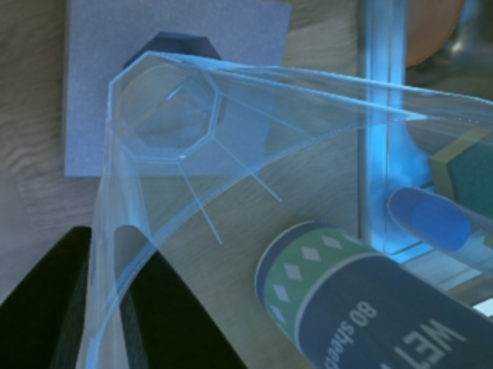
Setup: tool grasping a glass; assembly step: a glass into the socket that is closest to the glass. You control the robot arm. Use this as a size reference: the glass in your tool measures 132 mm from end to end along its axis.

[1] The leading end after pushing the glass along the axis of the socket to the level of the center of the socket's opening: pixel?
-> (155, 105)

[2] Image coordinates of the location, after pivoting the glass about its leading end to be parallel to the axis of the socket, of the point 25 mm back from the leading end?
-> (180, 118)

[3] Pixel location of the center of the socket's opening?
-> (176, 93)

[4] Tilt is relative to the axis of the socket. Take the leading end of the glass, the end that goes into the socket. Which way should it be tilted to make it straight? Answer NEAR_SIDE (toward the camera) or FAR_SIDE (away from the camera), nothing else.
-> NEAR_SIDE

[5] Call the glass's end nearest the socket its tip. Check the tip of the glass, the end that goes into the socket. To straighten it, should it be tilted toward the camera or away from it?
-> Toward the camera

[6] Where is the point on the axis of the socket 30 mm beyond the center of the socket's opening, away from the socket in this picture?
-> (200, 100)

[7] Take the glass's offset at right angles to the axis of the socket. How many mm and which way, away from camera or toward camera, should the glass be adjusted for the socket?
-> 9.4 mm away from the camera.

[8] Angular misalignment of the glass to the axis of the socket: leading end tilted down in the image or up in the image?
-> up

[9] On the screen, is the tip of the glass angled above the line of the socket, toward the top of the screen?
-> Yes

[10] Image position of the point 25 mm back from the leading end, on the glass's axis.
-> (174, 124)

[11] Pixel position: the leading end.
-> (162, 109)
